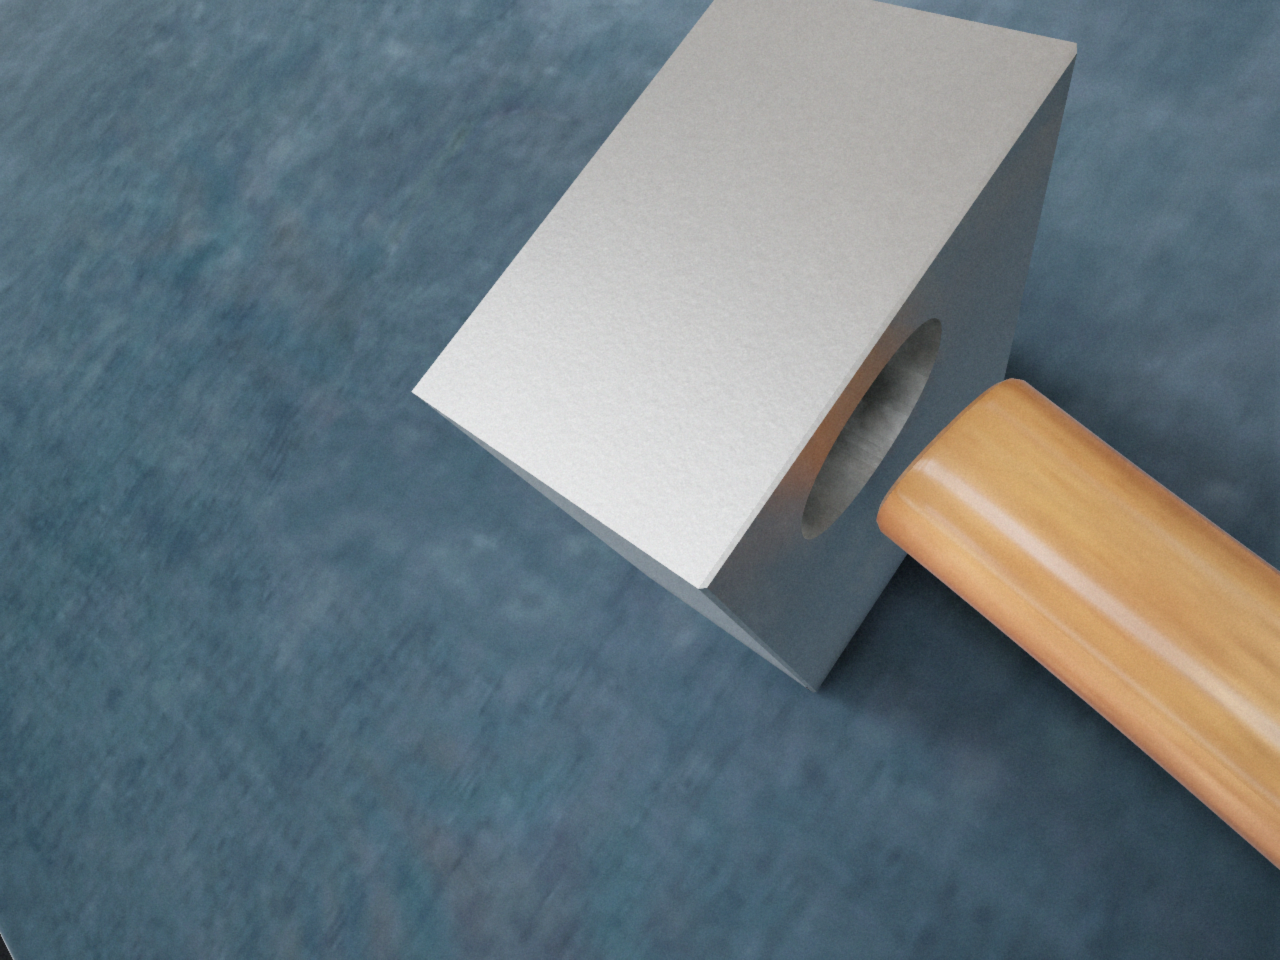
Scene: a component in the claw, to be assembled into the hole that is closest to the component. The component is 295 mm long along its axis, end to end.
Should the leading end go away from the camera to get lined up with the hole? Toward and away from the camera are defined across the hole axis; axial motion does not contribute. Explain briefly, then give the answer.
Leading end at (939, 449), hole at (873, 432)
Gap along the axis ≈ 6.6 mm
Pushed straight in, it lands at (897, 428)
Its miss has a component of 19.0 px away from the camera
Scale that way ≈ 1.74 px/mm
Offset = 19.0 / 1.74 = 10.9 mm
Answer: No

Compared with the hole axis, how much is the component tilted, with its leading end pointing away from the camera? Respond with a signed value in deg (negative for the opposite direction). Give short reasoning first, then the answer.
If it were straight, the component would be seen about 80° from end-on
It's seen about 80° from end-on
Its tail end leans 80 - 80 = 0°
Answer: 0

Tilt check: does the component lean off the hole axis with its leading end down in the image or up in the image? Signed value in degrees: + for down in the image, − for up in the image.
-11

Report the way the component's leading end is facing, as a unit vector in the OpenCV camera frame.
[-0.65, -0.64, 0.41]

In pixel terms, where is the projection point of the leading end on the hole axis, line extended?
(919, 454)

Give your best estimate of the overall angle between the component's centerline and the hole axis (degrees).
11
